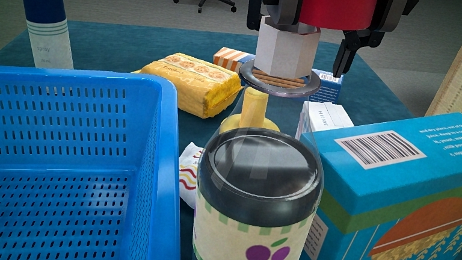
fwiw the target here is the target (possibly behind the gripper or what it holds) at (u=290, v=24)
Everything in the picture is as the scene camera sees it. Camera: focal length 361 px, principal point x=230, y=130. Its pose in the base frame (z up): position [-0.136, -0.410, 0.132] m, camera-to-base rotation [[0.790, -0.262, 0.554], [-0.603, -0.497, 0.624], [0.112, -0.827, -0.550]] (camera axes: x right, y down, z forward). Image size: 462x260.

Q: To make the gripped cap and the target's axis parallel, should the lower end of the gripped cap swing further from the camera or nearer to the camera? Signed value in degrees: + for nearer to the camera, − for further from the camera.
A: -1
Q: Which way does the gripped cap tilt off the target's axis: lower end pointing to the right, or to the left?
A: right
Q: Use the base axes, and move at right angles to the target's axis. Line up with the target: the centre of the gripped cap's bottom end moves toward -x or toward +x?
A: -x
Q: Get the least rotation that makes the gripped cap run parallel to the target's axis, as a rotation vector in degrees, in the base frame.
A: [2, 1, 0]
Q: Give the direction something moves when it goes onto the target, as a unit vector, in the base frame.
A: [0.00, 0.00, -1.00]
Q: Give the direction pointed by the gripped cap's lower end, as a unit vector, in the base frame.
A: [0.01, -0.04, -1.00]
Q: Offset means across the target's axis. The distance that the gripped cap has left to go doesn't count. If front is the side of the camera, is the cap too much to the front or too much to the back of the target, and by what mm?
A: Too much to the front, 2.4 mm.
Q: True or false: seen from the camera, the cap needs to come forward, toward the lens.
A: False
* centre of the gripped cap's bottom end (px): x=328, y=17
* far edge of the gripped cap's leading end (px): x=328, y=8
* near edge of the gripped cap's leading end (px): x=327, y=28
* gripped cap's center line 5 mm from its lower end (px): x=331, y=3
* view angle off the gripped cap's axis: 77°
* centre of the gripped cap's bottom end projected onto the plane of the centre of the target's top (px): x=324, y=32
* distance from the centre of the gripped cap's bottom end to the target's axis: 13.2 mm
